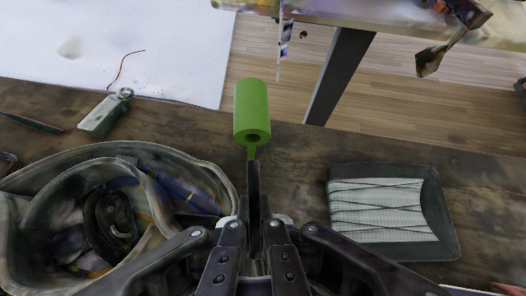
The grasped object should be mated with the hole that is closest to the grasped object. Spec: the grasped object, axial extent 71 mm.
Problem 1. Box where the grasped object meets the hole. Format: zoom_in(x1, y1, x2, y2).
zoom_in(190, 110, 310, 230)
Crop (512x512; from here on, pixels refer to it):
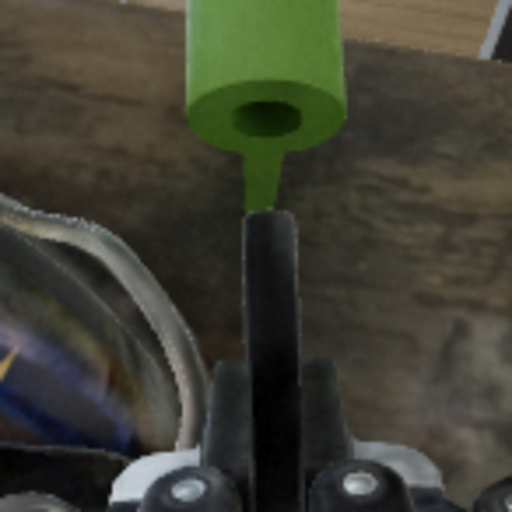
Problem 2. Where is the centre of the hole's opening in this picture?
x=266, y=120
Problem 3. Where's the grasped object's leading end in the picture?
x=268, y=213
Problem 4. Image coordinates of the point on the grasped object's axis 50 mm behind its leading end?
x=276, y=495
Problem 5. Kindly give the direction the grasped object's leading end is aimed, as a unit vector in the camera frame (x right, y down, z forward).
[-0.04, -0.97, 0.26]
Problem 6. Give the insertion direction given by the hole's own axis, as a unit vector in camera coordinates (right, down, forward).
[-0.05, -0.90, 0.43]
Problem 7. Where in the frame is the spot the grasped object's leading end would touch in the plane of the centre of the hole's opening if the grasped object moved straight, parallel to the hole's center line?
x=266, y=126
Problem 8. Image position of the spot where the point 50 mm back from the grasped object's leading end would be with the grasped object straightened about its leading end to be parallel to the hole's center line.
x=276, y=497
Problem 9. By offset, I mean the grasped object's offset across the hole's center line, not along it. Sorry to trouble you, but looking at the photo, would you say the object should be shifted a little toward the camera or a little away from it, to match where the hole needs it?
toward
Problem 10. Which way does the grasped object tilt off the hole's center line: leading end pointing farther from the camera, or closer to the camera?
closer
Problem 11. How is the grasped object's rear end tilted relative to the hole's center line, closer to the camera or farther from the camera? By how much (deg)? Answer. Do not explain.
farther, 10 degrees
